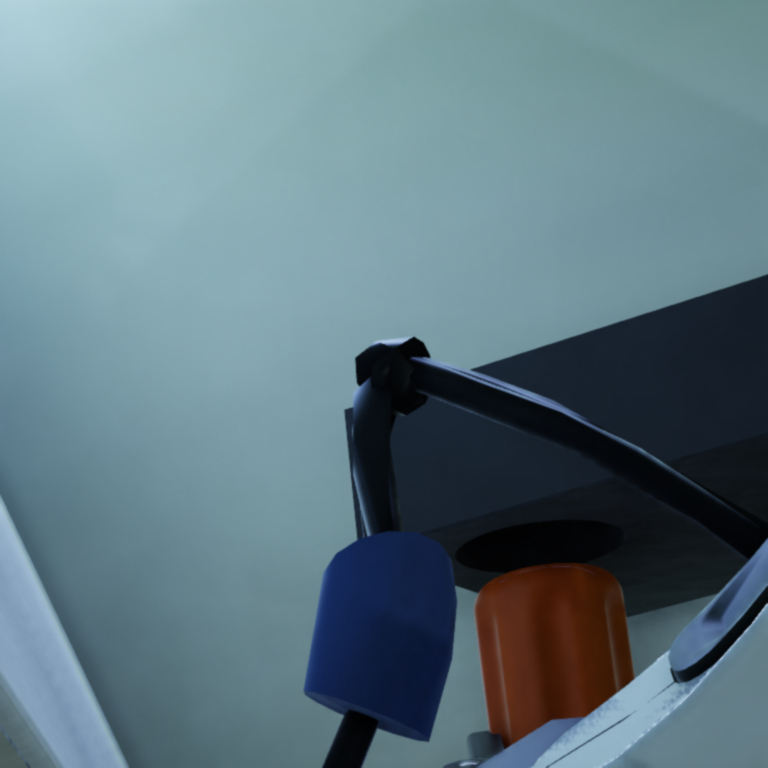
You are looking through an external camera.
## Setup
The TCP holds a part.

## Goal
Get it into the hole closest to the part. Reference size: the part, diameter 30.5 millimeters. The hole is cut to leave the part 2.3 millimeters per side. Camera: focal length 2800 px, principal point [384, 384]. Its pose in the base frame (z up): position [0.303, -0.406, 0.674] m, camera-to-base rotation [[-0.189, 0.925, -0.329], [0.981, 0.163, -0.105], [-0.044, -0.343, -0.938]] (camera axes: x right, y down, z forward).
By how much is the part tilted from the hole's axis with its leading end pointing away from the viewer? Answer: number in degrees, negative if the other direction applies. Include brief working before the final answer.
Leading end at [545, 579]
20 mm back along its center line: [557, 674]
If it were straight, that would be at [556, 675]
The difference has a component of 0.1 px toward the viewer
At about 1.2 px/mm, that's 0.1 / 1.2 = 0.1 mm
Its rear end leans asin(0.1 / 20) = 0° that way
Final answer: 0
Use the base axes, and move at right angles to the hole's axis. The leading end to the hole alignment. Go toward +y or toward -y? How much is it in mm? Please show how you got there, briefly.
Move to the right ≈ -0.1 mm, along [-0.29, 0.96, 0.04]
Move away from the viewer ≈ -0.5 mm, along [-0.01, 0.04, -1.00]
y: -0.1 × 0.96 + -0.5 × 0.04 = -0.1 mm
Final answer: -y, 0.1 mm
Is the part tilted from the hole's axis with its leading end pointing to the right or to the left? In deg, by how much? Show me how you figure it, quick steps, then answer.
Leading end at [545, 579]
20 mm back along its center line: [557, 674]
If it were straight, that would be at [556, 675]
The difference has a component of 1.0 px to the right
At about 4.98 px/mm, that's 1.0 / 4.98 = 0.2 mm
Its rear end leans asin(0.2 / 20) = 1° that way, so its leading end points to the left
Final answer: left, 1°
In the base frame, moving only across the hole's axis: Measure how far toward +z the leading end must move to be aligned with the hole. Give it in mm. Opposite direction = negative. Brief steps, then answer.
Move to the right ≈ -0.1 mm, along [-0.29, 0.96, 0.04]
Move away from the viewer ≈ -0.5 mm, along [-0.01, 0.04, -1.00]
z: -0.1 × 0.04 + -0.5 × -1.0 = 0.5 mm
Final answer: 0.5
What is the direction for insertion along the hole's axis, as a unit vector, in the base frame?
[-0.96, -0.29, 0.00]
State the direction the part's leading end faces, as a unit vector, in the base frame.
[-0.96, -0.30, 0.00]
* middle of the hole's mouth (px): [540, 546]
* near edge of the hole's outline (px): [537, 521]
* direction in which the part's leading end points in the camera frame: [-0.11, -0.93, 0.35]
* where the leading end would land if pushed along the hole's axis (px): [541, 547]
